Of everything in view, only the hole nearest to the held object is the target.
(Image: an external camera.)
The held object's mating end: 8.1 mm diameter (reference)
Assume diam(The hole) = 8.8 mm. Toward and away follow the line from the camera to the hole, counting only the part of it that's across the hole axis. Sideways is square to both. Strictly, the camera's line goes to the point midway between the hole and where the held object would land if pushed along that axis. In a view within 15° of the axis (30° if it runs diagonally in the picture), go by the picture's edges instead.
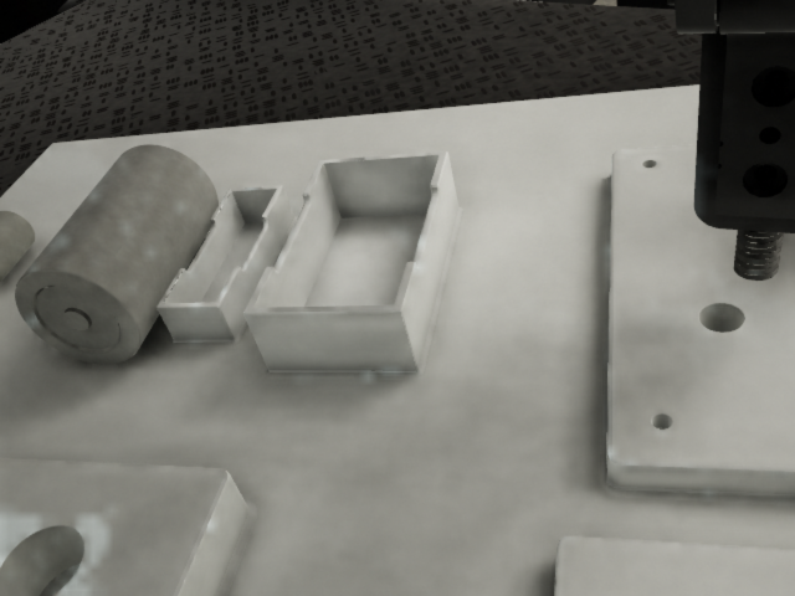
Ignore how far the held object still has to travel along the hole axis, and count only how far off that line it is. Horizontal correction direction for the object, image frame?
left

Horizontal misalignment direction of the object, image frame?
right

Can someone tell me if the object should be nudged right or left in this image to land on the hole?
It should be nudged left.
